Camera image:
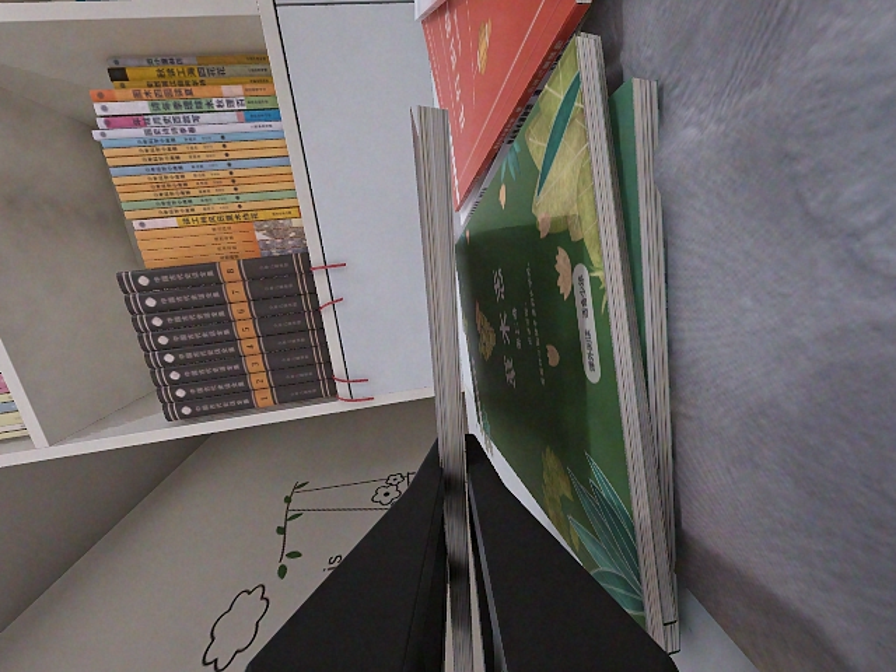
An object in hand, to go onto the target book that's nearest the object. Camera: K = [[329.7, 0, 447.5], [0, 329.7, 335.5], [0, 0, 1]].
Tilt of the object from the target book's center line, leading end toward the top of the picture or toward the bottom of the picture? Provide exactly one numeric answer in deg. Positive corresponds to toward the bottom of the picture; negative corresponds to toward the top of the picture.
5.9
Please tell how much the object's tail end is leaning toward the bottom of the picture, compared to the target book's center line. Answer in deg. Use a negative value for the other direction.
-5.9
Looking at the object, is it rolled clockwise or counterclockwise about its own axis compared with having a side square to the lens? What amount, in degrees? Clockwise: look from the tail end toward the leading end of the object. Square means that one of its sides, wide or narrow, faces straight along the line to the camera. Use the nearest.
13.9 degrees clockwise
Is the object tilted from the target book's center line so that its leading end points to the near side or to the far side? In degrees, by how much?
8.0 degrees to the near side
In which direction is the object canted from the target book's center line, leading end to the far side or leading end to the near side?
near side
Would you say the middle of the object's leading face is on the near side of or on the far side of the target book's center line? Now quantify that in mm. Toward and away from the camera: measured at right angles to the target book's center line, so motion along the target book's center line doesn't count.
Unclear from this view: probably between 10 mm to the near side and 4 mm to the far side. A closer look or another angle would help.
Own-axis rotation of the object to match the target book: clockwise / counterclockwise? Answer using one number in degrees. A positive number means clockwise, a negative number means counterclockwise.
-8.0
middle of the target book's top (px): [497, 341]
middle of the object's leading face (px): [459, 357]
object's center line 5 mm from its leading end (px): [451, 357]
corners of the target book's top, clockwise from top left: [575, 30], [649, 661], [477, 422], [453, 247]
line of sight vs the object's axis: 89.9 degrees
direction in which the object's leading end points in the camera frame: [1.00, -0.05, -0.03]
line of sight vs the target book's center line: 75.1 degrees
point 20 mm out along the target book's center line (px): [465, 345]
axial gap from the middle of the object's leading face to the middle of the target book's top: 25 mm
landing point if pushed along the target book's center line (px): [499, 351]
